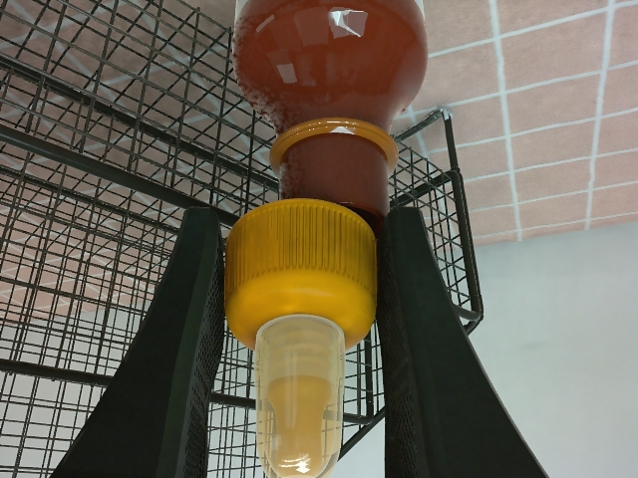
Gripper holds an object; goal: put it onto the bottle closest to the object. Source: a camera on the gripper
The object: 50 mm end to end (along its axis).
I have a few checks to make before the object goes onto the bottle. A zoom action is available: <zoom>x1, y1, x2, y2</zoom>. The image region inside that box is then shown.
<zoom>50, 88, 440, 478</zoom>
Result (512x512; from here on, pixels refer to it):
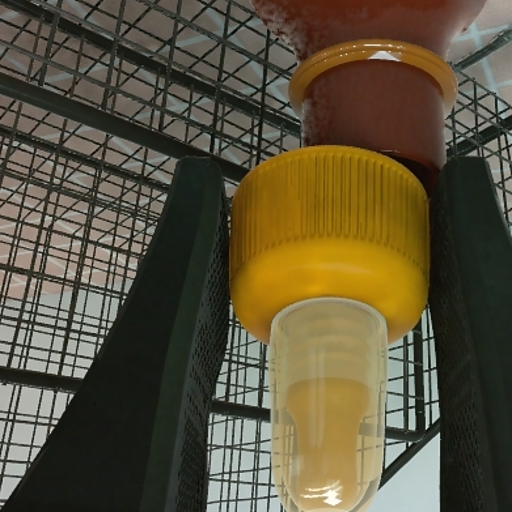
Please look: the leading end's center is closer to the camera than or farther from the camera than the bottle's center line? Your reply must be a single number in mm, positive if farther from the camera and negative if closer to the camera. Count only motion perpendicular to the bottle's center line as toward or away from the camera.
0.4
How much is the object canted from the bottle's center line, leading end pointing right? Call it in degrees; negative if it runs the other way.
-1
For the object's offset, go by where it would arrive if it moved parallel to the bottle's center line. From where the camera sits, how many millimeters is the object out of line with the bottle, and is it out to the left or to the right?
7.3 mm, to the left
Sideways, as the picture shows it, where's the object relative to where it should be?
Too far left
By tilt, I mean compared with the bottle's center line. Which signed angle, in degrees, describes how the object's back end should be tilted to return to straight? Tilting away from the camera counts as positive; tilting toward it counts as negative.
+12°
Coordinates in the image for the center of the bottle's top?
(373, 186)
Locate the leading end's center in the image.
(330, 210)
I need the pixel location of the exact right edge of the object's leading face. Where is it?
(428, 209)
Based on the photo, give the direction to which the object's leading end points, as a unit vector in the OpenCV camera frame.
[-0.02, -0.77, 0.63]
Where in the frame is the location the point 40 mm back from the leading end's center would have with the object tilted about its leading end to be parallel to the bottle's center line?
(328, 465)
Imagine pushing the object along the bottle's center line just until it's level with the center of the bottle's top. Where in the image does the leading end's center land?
(330, 188)
